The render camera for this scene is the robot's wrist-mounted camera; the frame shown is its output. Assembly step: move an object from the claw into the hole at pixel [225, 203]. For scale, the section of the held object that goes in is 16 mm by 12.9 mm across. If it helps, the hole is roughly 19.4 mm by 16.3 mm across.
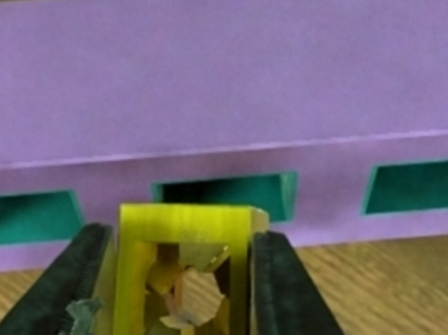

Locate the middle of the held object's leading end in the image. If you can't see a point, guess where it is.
(197, 208)
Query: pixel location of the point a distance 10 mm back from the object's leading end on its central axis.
(194, 294)
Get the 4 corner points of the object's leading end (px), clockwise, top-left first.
(119, 203), (250, 205), (269, 212), (151, 210)
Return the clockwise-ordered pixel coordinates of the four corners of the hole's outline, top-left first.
(155, 184), (293, 173), (287, 220), (163, 230)
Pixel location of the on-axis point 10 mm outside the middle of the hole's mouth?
(230, 270)
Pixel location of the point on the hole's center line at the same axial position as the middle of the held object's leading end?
(230, 258)
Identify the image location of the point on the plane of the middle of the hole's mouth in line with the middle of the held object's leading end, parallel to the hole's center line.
(193, 148)
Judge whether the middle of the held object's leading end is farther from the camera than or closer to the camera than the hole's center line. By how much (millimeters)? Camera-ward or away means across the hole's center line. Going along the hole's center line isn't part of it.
18 mm closer
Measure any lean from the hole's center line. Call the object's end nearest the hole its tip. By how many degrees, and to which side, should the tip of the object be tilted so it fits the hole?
6° to the left
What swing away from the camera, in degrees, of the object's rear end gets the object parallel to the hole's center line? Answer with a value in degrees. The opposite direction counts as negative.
-20
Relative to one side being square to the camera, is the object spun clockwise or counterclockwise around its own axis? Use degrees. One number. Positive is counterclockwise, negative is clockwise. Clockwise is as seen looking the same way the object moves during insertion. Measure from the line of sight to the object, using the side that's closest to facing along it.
+14
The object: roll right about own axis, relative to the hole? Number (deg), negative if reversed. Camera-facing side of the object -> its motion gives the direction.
-12
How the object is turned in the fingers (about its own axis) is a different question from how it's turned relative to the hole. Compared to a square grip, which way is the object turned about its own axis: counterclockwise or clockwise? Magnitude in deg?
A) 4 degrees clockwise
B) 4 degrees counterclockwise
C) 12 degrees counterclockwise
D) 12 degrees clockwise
C
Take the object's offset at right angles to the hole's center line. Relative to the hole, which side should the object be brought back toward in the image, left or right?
Right
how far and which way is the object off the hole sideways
4 mm left
